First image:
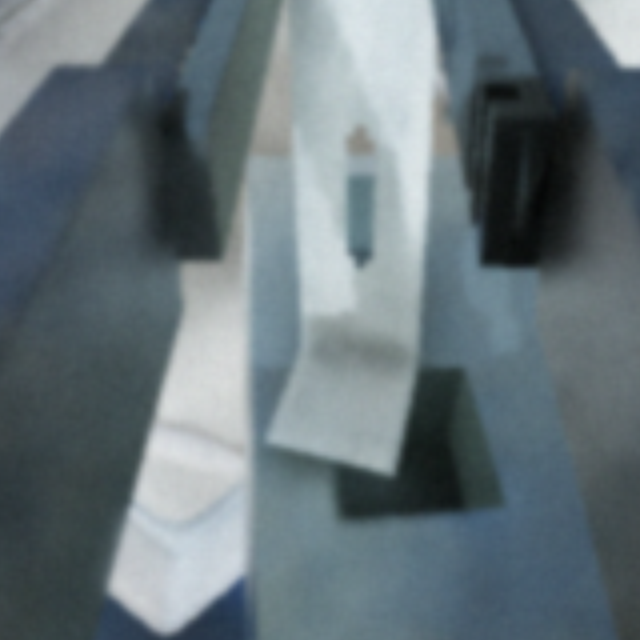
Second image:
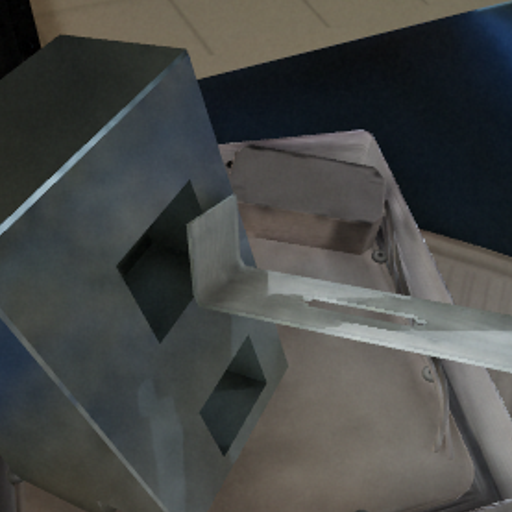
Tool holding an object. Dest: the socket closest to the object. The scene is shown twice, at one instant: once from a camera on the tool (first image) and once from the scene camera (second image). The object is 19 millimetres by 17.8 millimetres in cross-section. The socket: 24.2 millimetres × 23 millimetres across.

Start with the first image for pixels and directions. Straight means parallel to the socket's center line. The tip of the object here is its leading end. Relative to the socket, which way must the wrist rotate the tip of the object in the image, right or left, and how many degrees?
Left, 5 degrees
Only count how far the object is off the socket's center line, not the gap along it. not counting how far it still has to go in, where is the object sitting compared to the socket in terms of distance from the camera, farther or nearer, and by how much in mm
farther, 1 mm
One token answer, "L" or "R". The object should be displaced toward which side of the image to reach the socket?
R
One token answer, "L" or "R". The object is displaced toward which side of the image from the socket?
L
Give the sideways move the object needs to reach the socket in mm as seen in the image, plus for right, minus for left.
+10 mm
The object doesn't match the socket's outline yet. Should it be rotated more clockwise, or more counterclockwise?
It should be rotated more counterclockwise.
